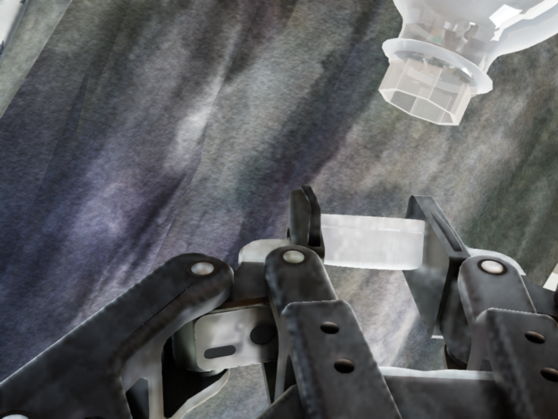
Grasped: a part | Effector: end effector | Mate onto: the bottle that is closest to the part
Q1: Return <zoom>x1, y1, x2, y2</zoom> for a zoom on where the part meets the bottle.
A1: <zoom>248, 40, 558, 350</zoom>
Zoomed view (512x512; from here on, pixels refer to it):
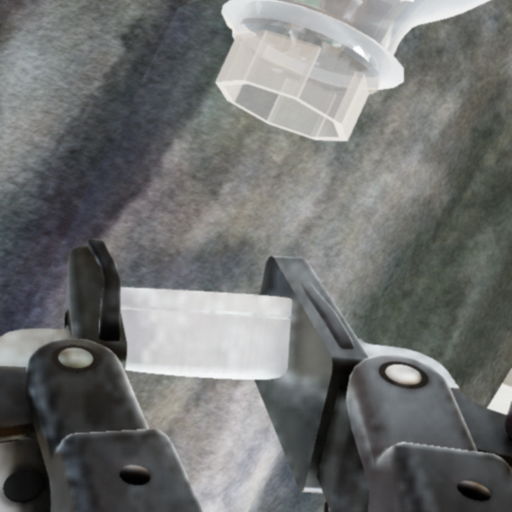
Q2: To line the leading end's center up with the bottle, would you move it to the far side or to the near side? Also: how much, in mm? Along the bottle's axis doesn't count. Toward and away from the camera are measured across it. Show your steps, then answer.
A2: Leading end at (197, 292), bottle at (281, 112)
Gap along the axis ≈ 32.9 mm
Pushed straight on, it lands at (284, 100)
Its miss has a component of 12.1 px to the near side
Scale that way ≈ 1.61 px/mm
Offset = 12.1 / 1.61 = 7.5 mm
Answer: far side, 7.5 mm
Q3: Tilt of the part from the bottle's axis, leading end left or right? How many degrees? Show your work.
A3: Leading end at (197, 292)
10 mm back along its center line: (193, 357)
If it were straight, that would be at (170, 351)
The difference has a component of 23.2 px right
At about 6.53 px/mm, that's 23.2 / 6.53 = 3.6 mm
Its back end leans asin(3.6 / 10) = 21° that way, so its leading end points left
Answer: left, 21°
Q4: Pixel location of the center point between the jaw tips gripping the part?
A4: (180, 304)
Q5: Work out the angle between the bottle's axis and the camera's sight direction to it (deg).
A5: 76°
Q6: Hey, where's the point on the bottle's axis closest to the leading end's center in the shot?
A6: (198, 295)
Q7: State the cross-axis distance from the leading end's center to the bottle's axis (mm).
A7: 7.5 mm
